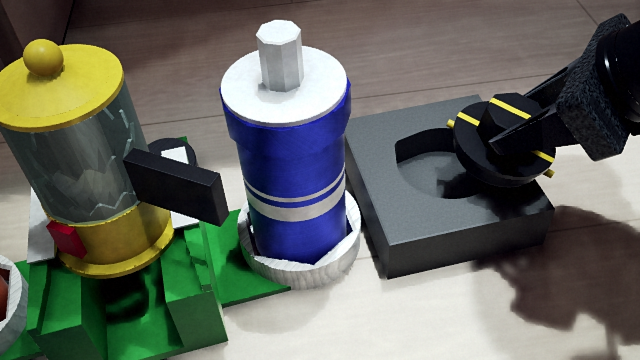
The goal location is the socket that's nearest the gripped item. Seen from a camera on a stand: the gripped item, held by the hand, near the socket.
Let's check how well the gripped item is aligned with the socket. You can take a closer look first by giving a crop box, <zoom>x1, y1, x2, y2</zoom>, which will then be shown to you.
<zoom>300, 0, 640, 340</zoom>
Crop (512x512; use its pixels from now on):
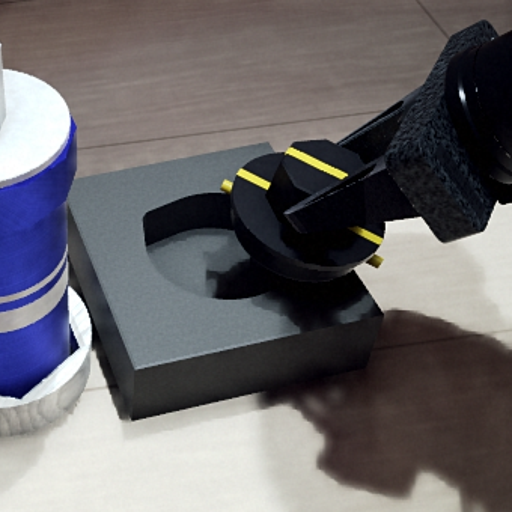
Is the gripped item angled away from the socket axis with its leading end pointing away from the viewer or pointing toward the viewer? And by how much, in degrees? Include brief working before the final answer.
Leading end at (295, 232)
30 mm back along its center line: (315, 192)
If it were straight, that would be at (305, 188)
The difference has a component of 0.9 px toward the viewer
At about 1.32 px/mm, that's 0.9 / 1.32 = 0.7 mm
Its back end leans asin(0.7 / 30) = 1° that way, so its leading end points away from the viewer
So: 1 degree away
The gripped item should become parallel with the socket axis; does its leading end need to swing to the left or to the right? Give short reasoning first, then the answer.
Leading end at (295, 232)
30 mm back along its center line: (315, 192)
If it were straight, that would be at (305, 188)
The difference has a component of 11.2 px to the right
At about 2.11 px/mm, that's 11.2 / 2.11 = 5.3 mm
Its back end leans asin(5.3 / 30) = 10° that way, so its leading end points to the left
So: Right
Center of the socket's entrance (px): (221, 243)
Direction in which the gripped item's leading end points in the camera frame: [-0.12, 0.63, 0.77]
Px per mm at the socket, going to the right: 1.9
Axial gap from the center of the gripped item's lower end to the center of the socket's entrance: 12.0 mm
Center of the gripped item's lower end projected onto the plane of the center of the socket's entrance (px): (291, 248)
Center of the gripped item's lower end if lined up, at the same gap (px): (223, 226)
